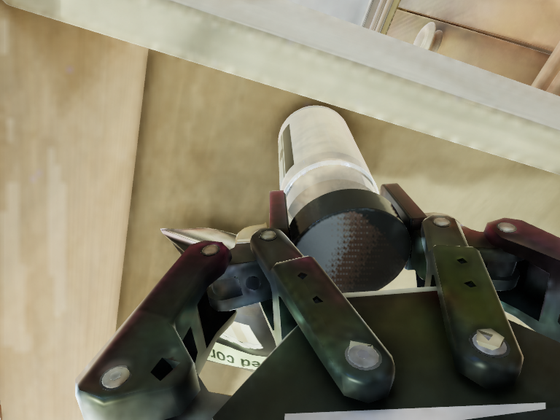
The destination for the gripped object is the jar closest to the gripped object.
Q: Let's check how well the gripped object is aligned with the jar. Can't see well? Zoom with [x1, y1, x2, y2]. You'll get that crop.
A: [220, 100, 440, 320]
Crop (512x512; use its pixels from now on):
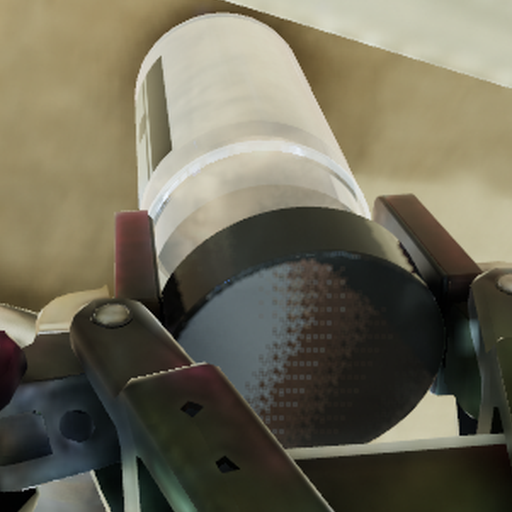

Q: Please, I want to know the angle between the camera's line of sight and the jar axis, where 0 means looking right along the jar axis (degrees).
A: 35

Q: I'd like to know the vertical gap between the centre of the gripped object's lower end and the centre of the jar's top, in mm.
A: 8

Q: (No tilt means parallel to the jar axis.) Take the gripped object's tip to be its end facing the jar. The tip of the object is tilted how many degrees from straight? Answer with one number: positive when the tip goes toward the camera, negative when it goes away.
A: +4°

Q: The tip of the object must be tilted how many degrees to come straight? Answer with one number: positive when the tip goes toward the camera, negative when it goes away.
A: -4°

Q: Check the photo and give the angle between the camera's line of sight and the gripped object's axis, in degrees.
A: 42

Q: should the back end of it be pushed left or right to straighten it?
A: left

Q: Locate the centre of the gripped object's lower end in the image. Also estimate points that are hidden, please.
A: (286, 319)

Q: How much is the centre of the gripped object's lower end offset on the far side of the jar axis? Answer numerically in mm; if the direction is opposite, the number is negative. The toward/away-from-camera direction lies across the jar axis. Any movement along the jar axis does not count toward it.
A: +2

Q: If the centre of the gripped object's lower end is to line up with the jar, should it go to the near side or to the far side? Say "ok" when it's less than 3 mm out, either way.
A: ok

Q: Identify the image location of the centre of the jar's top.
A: (266, 285)
